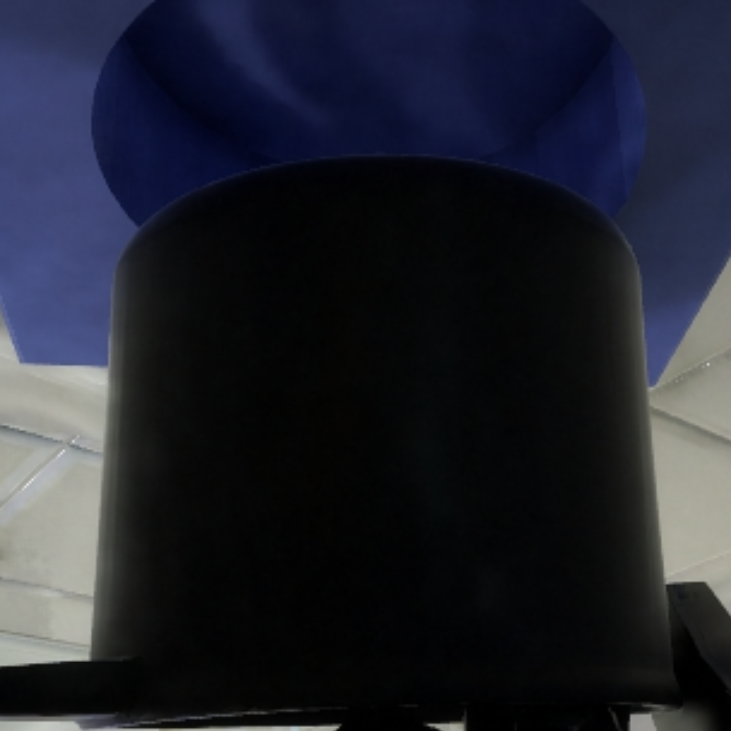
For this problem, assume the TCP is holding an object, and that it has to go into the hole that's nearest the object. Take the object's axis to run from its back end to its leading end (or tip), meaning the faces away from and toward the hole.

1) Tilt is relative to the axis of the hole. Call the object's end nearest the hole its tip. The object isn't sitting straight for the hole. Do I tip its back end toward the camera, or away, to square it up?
Toward

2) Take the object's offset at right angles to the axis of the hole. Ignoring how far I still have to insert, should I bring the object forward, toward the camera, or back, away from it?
I should bring it forward.

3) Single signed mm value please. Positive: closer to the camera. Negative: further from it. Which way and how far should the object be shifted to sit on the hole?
6.6
